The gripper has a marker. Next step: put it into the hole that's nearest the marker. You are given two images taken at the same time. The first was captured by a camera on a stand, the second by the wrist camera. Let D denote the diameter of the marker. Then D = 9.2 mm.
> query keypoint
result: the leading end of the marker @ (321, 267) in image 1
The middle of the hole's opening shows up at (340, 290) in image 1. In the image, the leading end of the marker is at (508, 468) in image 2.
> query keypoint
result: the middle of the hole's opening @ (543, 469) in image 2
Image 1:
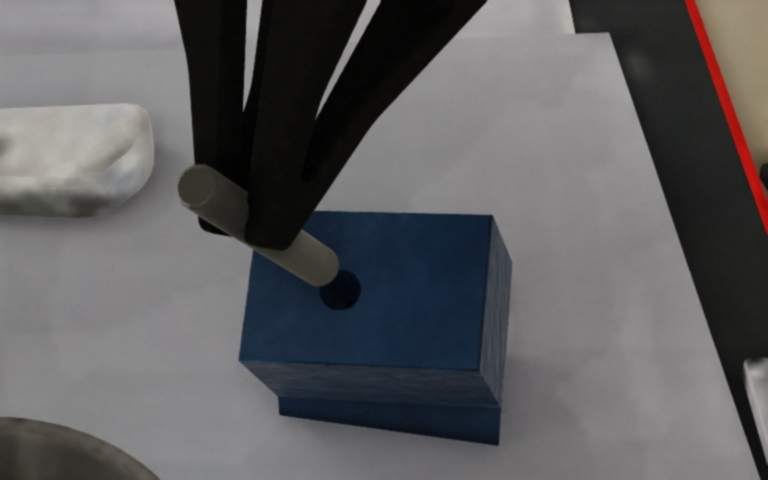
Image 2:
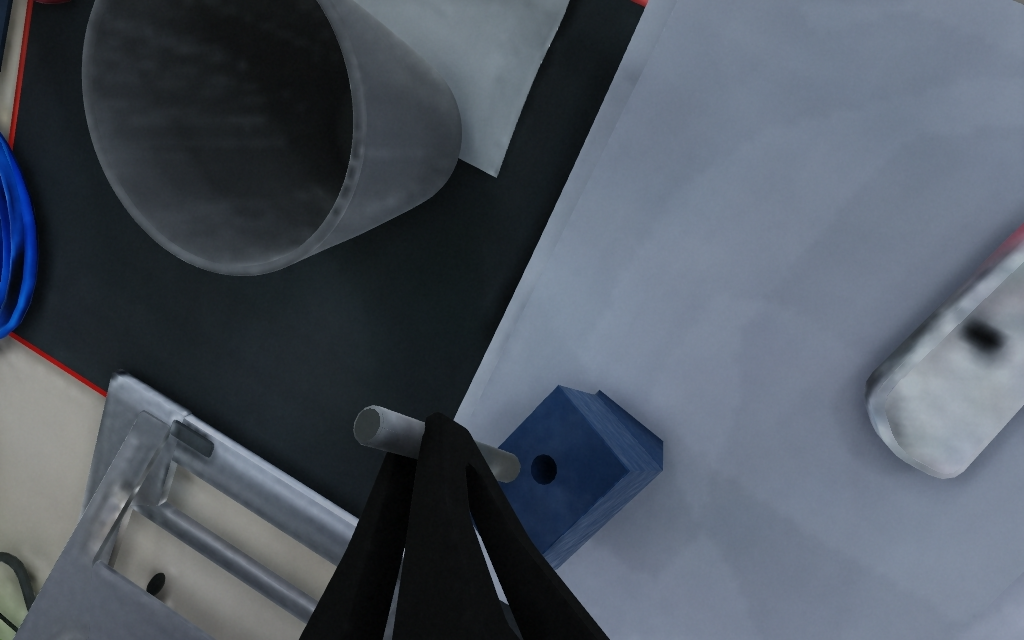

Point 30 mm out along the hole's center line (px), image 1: (308, 248)
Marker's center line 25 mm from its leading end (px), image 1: (278, 239)
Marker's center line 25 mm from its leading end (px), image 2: (465, 454)
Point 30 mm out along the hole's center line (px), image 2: (496, 469)
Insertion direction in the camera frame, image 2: [0.51, 0.22, 0.83]
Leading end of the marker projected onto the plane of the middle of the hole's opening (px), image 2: (540, 468)
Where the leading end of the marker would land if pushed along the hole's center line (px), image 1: (342, 295)
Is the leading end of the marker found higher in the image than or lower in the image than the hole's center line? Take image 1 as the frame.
Lower
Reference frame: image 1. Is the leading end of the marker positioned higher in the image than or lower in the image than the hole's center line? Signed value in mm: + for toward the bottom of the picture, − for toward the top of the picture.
+1
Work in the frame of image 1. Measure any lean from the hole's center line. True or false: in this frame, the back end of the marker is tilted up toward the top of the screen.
False
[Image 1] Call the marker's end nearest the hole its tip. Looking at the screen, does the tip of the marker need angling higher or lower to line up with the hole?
Lower
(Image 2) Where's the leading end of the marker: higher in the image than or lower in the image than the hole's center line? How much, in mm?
0 mm
